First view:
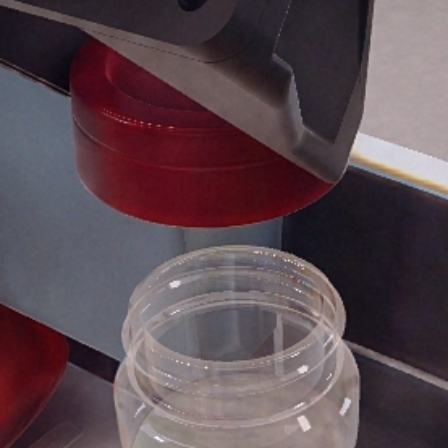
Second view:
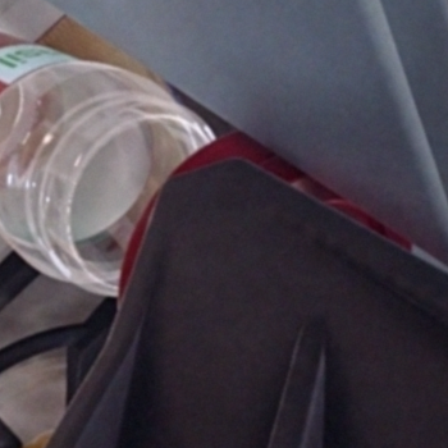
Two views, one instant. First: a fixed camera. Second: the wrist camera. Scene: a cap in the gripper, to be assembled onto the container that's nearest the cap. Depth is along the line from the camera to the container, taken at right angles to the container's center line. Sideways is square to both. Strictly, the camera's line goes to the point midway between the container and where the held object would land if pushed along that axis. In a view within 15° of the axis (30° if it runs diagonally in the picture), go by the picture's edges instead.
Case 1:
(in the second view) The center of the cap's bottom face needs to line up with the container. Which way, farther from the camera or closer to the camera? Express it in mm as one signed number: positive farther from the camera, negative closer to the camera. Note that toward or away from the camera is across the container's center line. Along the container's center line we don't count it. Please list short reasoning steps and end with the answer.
The second view: leading end at (240, 265), container at (149, 207)
The first view: leading end at (212, 154), container at (231, 302)
Let g be the gap along the axis, d the offset away from the second view's camera, and s the offset downward in the second view
s ≈ 0.7 mm
In the second view it looks 16.8 mm out along the axis: 0.6 g + 0.8 d = 16.8
In the first view it looks 24.3 mm out along the axis: 0.81 g - 0.22 d - 0.55 s = 24.3
Solving: g = 30.1 mm, d = -1.5 mm
Final answer: 1.5

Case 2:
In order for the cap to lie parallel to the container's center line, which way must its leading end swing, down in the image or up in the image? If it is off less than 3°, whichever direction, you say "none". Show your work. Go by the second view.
Leading end at (240, 265)
10 mm back along its center line: (281, 290)
If it were straight, that would be at (281, 289)
The difference has a component of 0.0 px up in the image
At about 6.71 px/mm, that's 0.0 / 6.71 = 0.0 mm
Its rear end leans asin(0.0 / 10) = 0° that way
Final answer: none

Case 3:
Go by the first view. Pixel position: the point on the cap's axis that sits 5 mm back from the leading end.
(211, 127)

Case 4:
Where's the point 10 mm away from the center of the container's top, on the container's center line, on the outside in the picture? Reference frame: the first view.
(229, 255)

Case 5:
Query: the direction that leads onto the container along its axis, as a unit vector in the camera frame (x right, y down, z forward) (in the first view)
[0.02, 0.82, 0.57]

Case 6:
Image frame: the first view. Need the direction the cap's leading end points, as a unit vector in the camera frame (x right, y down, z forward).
[0.01, 0.82, 0.57]

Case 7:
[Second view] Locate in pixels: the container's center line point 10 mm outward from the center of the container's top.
(179, 224)

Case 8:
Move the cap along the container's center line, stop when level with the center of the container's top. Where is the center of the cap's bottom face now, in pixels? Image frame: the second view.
(141, 207)

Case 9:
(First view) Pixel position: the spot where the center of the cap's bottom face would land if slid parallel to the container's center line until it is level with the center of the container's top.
(221, 303)
